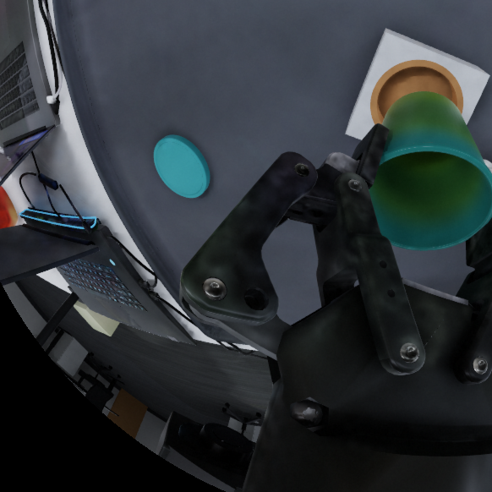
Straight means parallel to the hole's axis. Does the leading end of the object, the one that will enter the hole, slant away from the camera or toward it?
toward
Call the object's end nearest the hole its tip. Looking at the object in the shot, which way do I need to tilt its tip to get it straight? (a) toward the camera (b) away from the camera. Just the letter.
b
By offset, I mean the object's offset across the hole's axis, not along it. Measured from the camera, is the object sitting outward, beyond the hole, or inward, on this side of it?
Outward
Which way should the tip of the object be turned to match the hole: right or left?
Left
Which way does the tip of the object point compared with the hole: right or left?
Right
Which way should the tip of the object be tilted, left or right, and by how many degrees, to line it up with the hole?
Left, 7 degrees
